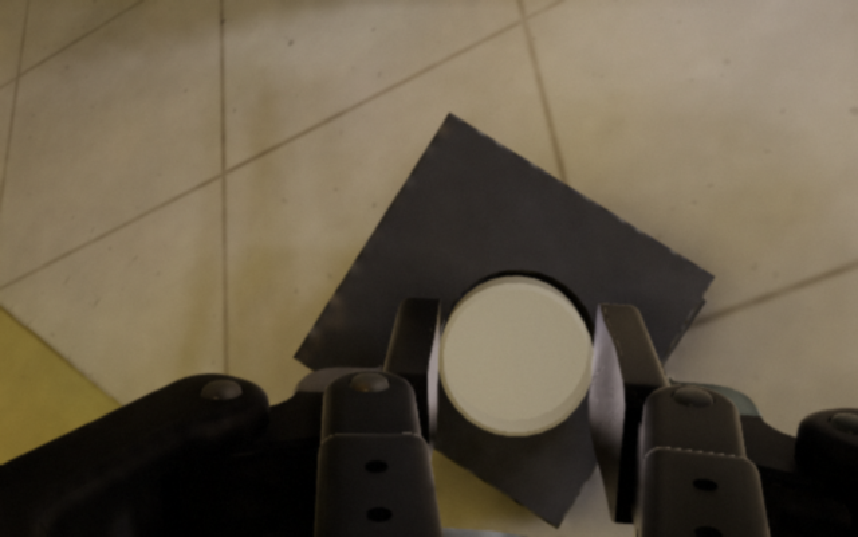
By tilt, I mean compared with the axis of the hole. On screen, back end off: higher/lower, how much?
Lower, 9.2°
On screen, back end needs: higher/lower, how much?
Higher, 9.2°
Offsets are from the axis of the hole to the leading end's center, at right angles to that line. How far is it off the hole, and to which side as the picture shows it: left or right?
0.8 mm to the left
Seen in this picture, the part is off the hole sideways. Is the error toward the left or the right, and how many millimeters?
Toward the left, 0.8 mm
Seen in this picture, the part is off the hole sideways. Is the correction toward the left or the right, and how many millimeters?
Toward the right, 0.8 mm
